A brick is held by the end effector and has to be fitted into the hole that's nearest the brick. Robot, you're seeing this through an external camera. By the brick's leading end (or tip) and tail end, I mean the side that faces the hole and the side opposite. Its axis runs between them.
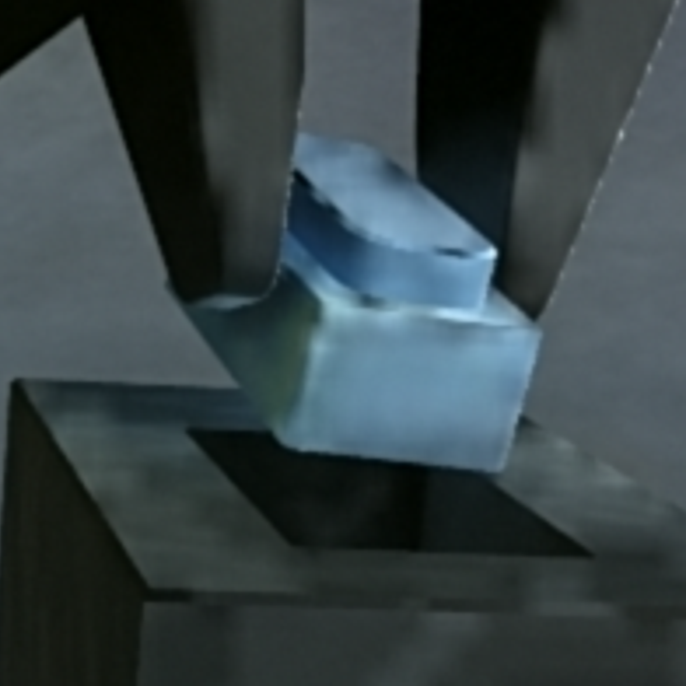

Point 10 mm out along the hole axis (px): [384, 333]
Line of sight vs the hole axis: 78°
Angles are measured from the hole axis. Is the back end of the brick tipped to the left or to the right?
right
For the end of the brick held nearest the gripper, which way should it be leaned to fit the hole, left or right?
left
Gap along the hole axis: 4 mm
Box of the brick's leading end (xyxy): [162, 284, 506, 473]
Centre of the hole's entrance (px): [369, 486]
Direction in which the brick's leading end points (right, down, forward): [-0.20, 0.91, 0.37]
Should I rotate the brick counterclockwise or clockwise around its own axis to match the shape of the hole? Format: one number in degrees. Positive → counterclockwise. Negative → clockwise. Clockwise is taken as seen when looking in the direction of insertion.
-6
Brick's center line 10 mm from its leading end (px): [356, 242]
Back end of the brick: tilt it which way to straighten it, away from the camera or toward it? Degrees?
Away from the camera, 9°
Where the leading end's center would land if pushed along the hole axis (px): [315, 429]
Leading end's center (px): [321, 372]
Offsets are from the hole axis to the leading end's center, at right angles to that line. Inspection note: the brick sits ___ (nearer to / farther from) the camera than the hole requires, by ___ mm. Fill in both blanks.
Farther from, 18 mm
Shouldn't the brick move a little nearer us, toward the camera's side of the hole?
Yes
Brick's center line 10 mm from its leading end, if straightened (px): [334, 234]
